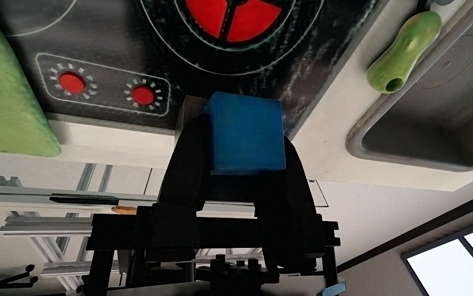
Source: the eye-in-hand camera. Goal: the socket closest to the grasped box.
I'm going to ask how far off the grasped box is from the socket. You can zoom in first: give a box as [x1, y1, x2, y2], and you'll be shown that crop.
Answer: [140, 100, 270, 230]
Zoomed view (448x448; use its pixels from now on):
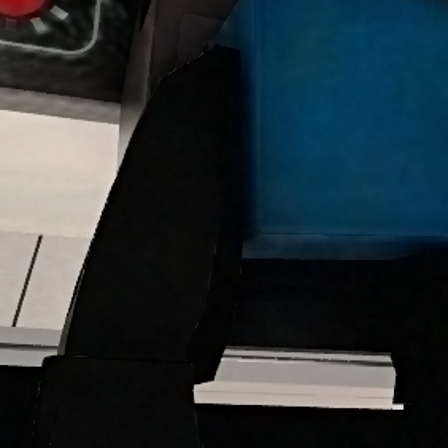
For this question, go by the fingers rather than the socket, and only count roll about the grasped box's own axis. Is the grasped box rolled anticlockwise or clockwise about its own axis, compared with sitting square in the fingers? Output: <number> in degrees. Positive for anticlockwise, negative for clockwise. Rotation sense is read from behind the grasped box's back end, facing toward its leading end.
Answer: 5
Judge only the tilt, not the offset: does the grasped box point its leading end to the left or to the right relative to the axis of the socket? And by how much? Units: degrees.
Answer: 0°
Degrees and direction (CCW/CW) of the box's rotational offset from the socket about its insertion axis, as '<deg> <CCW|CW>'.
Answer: 4 CCW
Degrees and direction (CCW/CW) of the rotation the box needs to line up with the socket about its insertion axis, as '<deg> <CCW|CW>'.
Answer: 4 CW
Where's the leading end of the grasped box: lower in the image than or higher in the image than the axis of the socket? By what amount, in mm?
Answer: Lower, 1 mm
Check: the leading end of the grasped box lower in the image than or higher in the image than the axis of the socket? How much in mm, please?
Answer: Lower, 1 mm
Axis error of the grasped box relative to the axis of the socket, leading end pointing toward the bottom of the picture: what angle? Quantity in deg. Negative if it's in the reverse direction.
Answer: 0
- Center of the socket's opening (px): [301, 156]
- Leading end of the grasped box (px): [299, 161]
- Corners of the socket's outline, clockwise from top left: [203, 39], [399, 74], [395, 269], [185, 252]
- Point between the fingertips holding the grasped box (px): [334, 109]
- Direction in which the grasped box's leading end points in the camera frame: [-0.36, 0.20, 0.91]
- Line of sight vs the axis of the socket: 23°
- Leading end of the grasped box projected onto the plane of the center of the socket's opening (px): [294, 164]
